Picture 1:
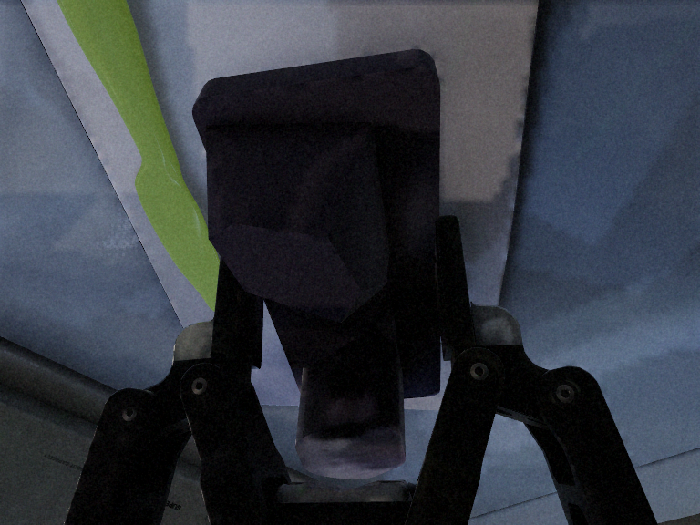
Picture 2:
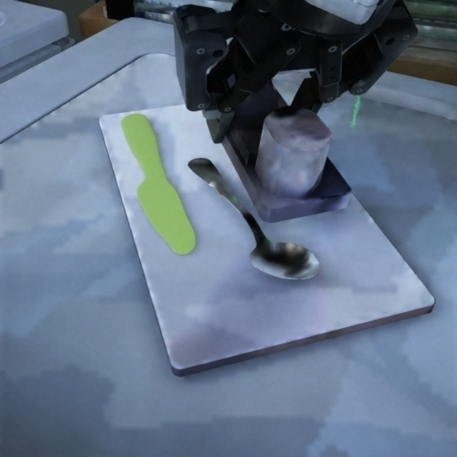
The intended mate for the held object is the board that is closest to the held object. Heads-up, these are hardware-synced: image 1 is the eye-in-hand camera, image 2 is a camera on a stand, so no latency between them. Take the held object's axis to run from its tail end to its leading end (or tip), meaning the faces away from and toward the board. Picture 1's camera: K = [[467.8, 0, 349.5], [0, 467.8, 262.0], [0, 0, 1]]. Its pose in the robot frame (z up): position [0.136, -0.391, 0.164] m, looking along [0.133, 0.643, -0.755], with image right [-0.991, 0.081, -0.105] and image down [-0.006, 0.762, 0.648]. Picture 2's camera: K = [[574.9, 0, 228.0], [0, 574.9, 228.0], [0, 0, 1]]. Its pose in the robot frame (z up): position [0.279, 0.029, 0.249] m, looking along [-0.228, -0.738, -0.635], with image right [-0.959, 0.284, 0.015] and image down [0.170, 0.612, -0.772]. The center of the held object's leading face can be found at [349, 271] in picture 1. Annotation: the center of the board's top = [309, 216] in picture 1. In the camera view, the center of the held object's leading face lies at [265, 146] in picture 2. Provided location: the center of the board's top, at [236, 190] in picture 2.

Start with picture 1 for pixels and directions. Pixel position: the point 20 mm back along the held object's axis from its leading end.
[348, 318]
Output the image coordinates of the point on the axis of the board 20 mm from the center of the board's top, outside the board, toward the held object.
[300, 247]
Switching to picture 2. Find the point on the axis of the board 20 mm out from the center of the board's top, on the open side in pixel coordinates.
[236, 166]
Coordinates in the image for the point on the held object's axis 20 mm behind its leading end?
[270, 121]
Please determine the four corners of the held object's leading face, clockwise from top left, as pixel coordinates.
[193, 94], [266, 89], [351, 210], [263, 223]
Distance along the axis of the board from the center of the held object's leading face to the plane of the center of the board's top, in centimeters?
3.26 cm
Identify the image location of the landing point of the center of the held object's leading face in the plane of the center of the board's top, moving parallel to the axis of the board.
[262, 186]
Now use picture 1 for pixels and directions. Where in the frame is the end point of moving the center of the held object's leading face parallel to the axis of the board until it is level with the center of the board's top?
[358, 217]
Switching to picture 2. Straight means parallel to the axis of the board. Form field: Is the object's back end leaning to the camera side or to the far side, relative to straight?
The back end leans 3.7° to the camera side.
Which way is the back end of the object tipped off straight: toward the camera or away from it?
The back end is tipped toward the camera.
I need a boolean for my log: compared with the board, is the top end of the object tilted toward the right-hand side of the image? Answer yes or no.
yes
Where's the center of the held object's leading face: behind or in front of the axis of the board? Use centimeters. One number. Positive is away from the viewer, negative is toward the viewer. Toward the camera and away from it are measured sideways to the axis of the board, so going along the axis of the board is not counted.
+0.61
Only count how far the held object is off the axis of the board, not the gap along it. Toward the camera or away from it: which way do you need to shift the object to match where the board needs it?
Toward
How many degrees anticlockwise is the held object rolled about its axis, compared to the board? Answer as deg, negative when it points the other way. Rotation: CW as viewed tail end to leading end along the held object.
+1.4
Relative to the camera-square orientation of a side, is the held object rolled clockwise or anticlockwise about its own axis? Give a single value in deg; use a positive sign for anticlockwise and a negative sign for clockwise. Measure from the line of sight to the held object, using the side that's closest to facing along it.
+28.2
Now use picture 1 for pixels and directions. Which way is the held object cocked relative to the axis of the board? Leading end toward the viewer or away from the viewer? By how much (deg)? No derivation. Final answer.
4.1° toward
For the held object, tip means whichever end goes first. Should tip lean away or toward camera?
away
